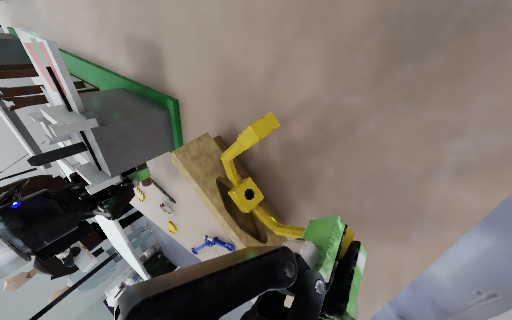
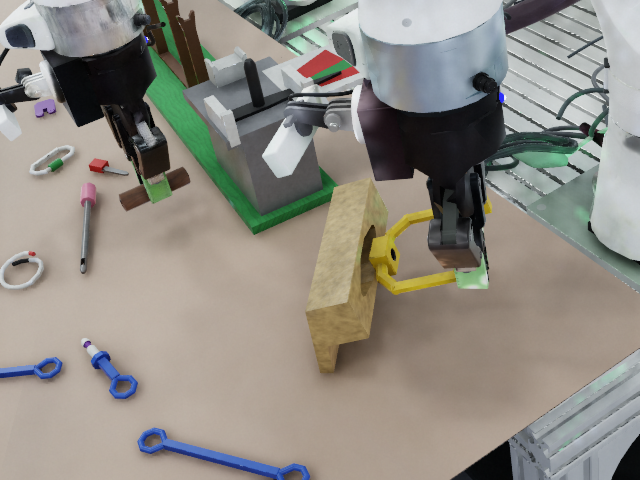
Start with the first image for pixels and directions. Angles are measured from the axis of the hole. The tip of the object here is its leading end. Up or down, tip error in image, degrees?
Up 2°
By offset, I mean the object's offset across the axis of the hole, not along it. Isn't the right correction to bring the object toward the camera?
Yes
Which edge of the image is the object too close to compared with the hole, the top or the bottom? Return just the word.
top
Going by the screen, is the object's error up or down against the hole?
The error is up on the screen.
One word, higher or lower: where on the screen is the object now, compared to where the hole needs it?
higher
